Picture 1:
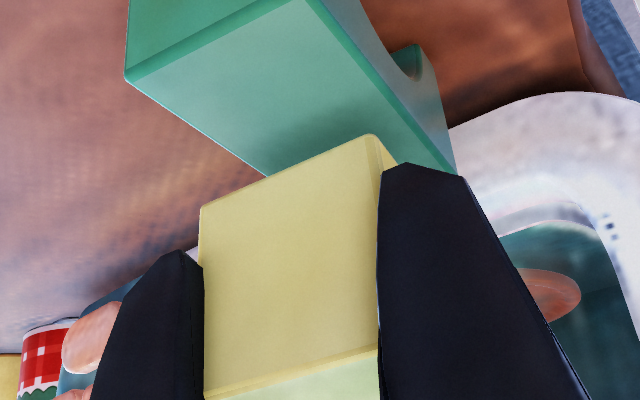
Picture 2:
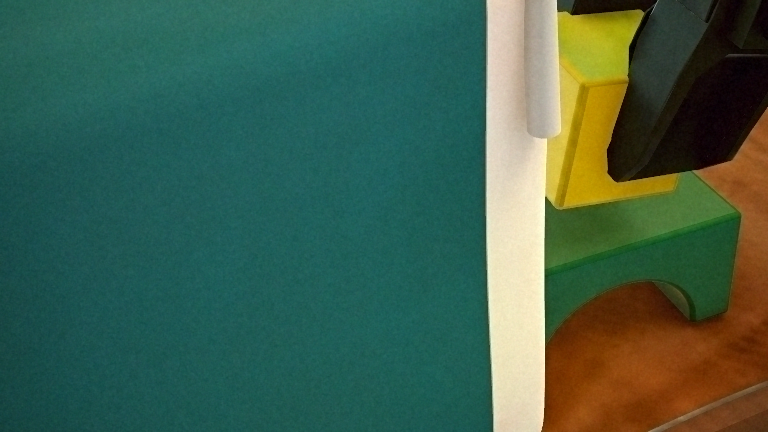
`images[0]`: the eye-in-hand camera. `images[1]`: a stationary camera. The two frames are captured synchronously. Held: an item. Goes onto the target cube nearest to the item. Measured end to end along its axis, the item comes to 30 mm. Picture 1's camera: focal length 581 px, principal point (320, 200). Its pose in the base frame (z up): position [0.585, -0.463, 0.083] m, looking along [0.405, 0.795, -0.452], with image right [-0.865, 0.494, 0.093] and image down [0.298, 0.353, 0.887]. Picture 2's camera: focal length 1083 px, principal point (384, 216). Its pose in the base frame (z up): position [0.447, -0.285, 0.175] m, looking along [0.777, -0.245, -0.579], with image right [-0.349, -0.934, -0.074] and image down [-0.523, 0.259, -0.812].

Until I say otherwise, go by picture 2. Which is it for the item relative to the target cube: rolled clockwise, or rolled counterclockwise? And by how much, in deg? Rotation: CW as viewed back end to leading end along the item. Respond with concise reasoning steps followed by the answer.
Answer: Across its leading end, its midline runs from (524, 172) to (641, 156)
Matched to the target cube, that would run from (524, 172) to (640, 155)
So it's rolled about 1° clockwise
=> clockwise, 1 degree

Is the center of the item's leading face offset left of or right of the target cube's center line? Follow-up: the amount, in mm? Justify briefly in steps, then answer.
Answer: Leading end at (584, 164), target cube at (590, 213)
Gap along the axis ≈ 13.1 mm
Pushed straight on, it lands at (582, 212)
Its miss has a component of 8.1 px left
Scale that way ≈ 4.5 px/mm
Offset = 8.1 / 4.5 = 1.8 mm
=> left, 1.8 mm

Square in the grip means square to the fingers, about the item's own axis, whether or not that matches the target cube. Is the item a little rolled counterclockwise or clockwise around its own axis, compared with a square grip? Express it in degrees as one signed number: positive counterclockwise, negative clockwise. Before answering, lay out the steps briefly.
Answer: Across its leading end, its midline runs from (524, 172) to (641, 156)
Square in the fingers, that would run from (524, 172) to (641, 156)
So it's rolled about 0°
=> 0

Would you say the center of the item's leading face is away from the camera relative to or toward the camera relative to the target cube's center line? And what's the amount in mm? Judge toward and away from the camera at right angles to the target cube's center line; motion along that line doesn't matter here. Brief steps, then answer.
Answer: Picture 2: leading end at (584, 164), target cube at (590, 213)
Picture 1: leading end at (328, 215), target cube at (321, 140)
Let g be the gap along the axis, d the offset away from picture 2's camera, and s the offset to the right in picture 2
s ≈ -1.8 mm
In picture 2 it looks 10.7 mm out along the axis: 0.81 g + 0.58 d = 10.7
In picture 1 it looks -0.3 mm across the axis (right is positive): -1.0 d + 0.08 s = -0.3
Solving: g = 13.1 mm, d = 0.2 mm
=> away, 0.2 mm

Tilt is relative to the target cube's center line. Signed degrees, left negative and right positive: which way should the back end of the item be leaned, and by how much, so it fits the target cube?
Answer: -9°

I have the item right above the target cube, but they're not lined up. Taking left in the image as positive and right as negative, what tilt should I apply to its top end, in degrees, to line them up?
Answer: 9°
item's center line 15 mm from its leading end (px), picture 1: (337, 300)
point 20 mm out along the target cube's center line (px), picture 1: (334, 251)
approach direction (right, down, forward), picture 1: [-0.09, -0.89, 0.45]
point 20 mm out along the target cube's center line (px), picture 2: (593, 137)
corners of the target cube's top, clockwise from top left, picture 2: (440, 213), (670, 148), (745, 212), (495, 288)
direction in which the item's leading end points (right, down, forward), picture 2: [-0.08, 0.80, 0.59]
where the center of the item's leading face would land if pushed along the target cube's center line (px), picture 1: (320, 146)
